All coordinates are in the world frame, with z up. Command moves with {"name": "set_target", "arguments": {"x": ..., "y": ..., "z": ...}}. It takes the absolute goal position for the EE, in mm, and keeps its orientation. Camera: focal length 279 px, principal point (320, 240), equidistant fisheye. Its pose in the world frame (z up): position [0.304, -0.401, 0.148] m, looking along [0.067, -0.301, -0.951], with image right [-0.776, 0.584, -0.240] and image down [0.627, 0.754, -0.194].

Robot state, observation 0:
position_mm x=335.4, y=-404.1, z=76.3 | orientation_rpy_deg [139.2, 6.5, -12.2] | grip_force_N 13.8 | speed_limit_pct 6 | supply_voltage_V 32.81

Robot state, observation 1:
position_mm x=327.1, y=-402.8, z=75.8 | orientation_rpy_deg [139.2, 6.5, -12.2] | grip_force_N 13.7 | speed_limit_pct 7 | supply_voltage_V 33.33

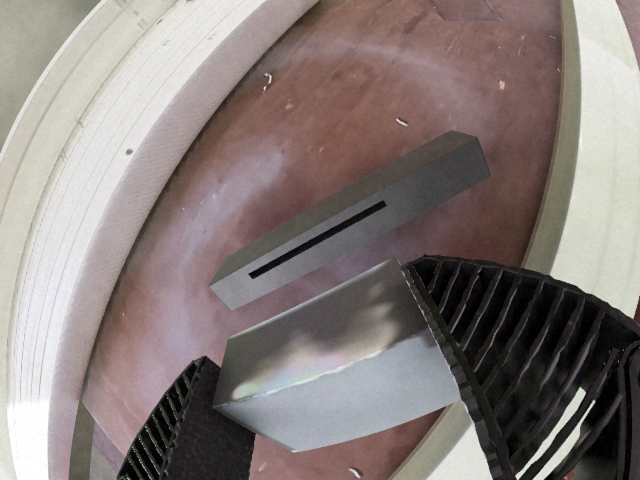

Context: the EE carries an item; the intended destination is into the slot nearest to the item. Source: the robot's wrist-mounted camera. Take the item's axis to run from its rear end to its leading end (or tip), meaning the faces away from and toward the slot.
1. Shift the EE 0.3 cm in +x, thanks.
{"name": "set_target", "arguments": {"x": 330.1, "y": -402.8, "z": 75.8}}

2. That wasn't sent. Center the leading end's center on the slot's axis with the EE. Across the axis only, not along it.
{"name": "set_target", "arguments": {"x": 323.5, "y": -405.1, "z": 78.7}}
